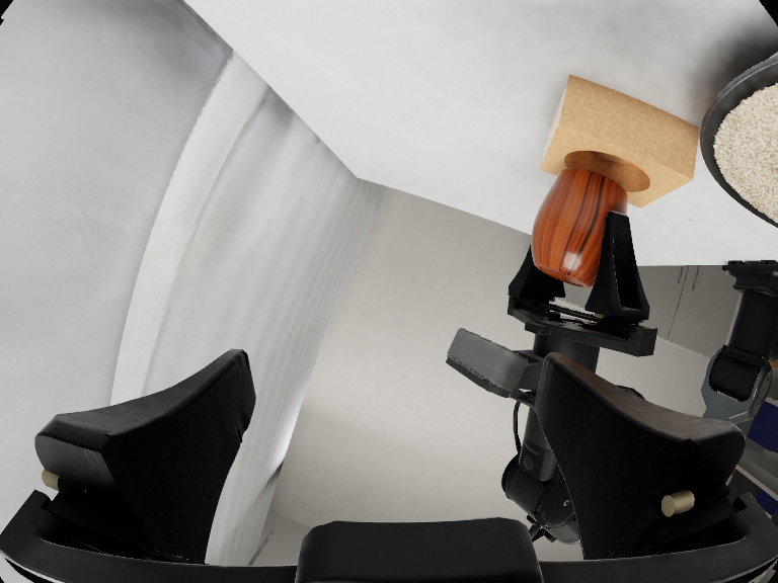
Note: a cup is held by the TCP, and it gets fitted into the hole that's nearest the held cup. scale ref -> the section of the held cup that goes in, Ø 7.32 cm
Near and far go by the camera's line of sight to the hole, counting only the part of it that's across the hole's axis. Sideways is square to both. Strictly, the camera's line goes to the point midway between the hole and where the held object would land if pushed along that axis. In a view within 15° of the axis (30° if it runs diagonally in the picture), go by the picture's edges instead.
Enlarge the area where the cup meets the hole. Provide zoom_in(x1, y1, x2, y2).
zoom_in(520, 120, 710, 310)
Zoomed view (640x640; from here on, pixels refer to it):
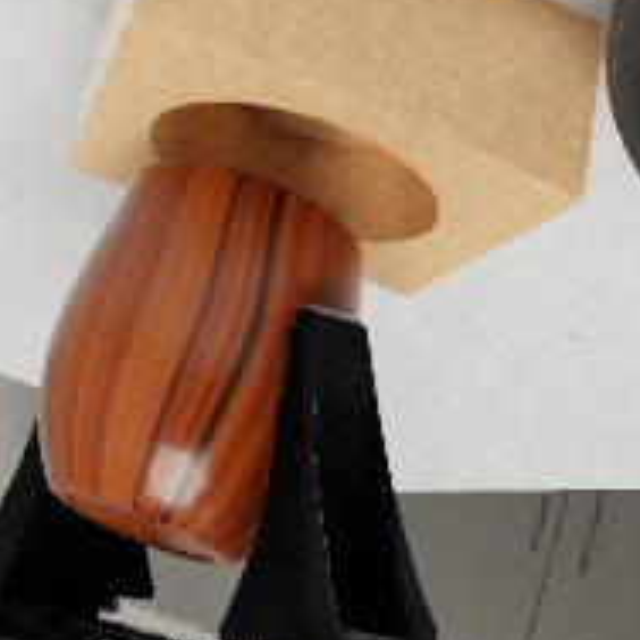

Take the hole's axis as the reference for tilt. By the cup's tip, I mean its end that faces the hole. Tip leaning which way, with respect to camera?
Away from the camera.

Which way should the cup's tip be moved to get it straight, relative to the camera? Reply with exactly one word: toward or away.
toward

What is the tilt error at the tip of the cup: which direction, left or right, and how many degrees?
Right, 3°

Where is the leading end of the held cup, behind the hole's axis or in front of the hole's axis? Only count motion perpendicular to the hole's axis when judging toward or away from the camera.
behind

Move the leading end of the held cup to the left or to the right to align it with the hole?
right
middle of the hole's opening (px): (293, 176)
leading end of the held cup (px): (247, 224)
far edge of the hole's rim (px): (280, 225)
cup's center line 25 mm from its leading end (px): (219, 313)
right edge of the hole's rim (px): (437, 223)
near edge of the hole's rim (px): (309, 116)
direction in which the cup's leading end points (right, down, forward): [0.39, -0.92, -0.06]
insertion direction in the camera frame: [0.32, -0.94, -0.09]
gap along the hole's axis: 10.7 mm
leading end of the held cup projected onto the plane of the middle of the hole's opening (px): (257, 186)
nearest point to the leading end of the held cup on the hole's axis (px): (284, 216)
